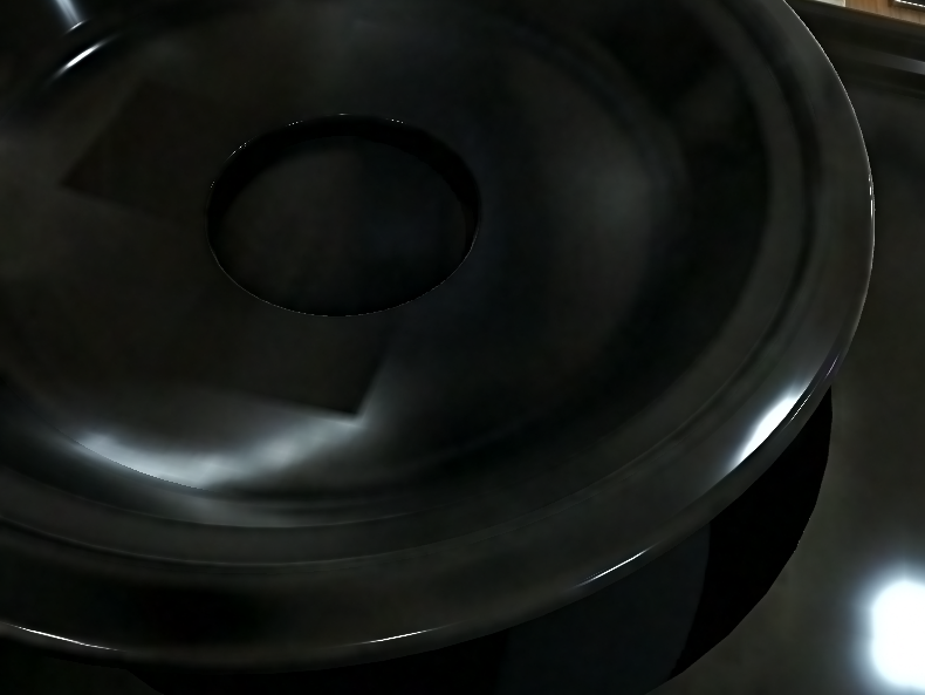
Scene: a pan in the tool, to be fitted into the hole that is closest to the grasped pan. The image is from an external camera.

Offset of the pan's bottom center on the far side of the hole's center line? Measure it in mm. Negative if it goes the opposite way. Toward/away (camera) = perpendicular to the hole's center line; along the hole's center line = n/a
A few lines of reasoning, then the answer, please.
Bottom at (347, 223), hole at (440, 325)
Gap along the axis ≈ 26.1 mm
Pushed straight in, it lands at (354, 310)
Its miss has a component of 18.9 px away from the camera
Scale that way ≈ 3.75 px/mm
Offset = 18.9 / 3.75 = 5.0 mm
Answer: 5.0
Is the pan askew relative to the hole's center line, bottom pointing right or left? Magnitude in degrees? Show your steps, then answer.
Bottom at (347, 223)
30 mm back along its center line: (340, 101)
If it were straight, that would be at (338, 98)
The difference has a component of 2.1 px right
At about 6.18 px/mm, that's 2.1 / 6.18 = 0.3 mm
Its top leans asin(0.3 / 30) = 1° that way, so its bottom points left
Answer: 1° left
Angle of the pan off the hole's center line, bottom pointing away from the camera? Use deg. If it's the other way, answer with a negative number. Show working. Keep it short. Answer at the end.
If it were straight, the pan would be seen about 44° from end-on
It's seen about 43° from end-on
Its top leans 44 - 43 = 1° towards the camera, so its bottom points away from the camera
Answer: 1
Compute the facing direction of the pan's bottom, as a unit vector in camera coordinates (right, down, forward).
[-0.15, 0.66, 0.73]
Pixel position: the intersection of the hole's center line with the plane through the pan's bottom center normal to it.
(442, 240)
